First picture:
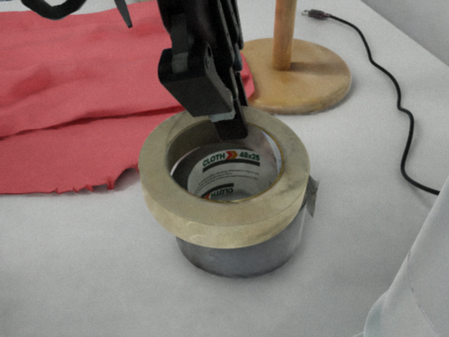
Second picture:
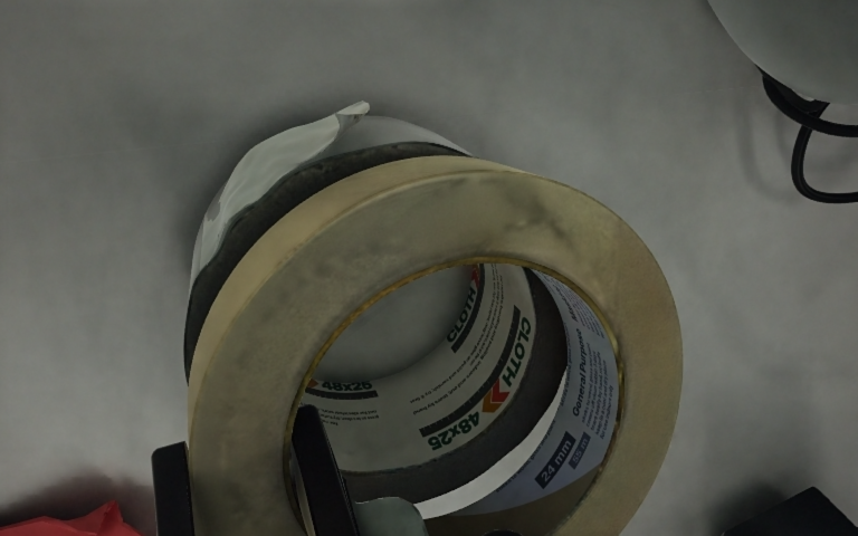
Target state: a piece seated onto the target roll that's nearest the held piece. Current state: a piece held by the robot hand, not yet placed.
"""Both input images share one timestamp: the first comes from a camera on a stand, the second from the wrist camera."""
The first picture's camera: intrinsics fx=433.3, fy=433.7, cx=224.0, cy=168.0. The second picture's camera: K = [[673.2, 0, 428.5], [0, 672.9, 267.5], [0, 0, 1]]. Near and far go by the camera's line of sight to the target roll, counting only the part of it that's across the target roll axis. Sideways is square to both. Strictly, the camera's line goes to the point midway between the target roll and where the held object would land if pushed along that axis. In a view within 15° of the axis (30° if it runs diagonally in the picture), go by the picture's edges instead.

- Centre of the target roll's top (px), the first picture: [238, 181]
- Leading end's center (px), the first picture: [223, 180]
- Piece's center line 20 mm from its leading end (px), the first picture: [224, 161]
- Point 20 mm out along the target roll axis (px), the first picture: [238, 160]
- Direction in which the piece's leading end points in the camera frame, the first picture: [-0.04, 0.68, 0.73]
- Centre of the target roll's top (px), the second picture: [397, 346]
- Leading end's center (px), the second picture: [431, 385]
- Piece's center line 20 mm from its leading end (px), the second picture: [462, 423]
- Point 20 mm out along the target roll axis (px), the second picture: [418, 384]
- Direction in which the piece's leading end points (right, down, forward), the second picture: [-0.35, -0.27, 0.90]
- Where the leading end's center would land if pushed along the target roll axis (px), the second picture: [425, 375]
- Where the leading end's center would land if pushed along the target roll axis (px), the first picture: [223, 185]
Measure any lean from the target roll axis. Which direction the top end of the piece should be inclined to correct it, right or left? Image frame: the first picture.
It should be inclined to the left.
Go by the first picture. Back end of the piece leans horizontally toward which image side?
Right
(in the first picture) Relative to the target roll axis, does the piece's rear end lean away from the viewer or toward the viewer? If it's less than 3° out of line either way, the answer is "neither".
Toward
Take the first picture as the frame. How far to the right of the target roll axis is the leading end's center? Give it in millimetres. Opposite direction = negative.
-11
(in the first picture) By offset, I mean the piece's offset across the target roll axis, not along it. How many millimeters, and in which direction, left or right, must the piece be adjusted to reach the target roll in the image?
11 mm, right
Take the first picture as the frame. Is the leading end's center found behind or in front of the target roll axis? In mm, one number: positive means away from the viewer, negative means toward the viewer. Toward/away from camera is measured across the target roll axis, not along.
-5
